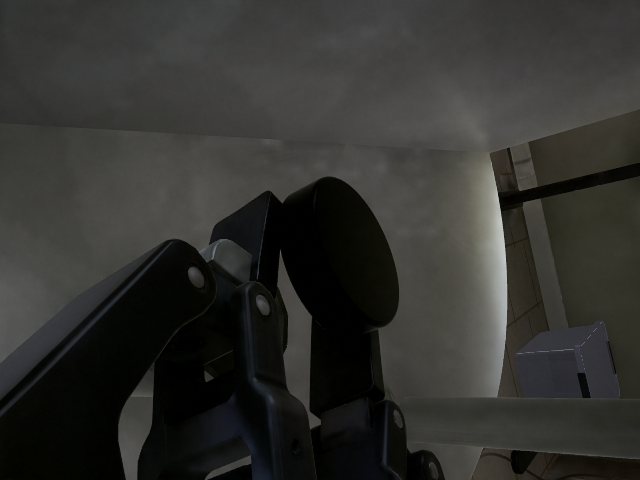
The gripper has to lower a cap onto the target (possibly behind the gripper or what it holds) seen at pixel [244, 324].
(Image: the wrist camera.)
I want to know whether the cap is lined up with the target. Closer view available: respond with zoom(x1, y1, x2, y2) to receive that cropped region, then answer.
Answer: zoom(110, 120, 460, 470)
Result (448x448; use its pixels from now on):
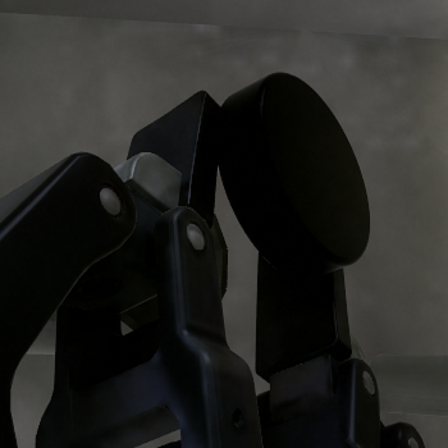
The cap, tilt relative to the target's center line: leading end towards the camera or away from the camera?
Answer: Towards
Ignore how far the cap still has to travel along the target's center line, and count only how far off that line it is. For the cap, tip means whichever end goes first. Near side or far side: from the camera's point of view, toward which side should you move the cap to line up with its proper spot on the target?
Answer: Near side
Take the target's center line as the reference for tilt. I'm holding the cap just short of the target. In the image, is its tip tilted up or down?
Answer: Down
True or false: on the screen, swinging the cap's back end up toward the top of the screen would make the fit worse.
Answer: True
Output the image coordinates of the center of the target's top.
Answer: [171, 262]
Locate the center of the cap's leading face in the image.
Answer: [277, 183]
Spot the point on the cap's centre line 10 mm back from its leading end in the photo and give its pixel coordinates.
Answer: [314, 167]
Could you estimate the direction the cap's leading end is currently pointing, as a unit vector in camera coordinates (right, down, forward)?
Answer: [-0.81, 0.37, 0.46]
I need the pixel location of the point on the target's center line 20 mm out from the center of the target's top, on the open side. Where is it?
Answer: [231, 255]
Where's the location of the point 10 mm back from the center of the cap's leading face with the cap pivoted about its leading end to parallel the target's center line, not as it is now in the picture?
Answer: [312, 176]
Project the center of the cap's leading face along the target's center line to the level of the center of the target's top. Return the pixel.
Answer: [194, 199]
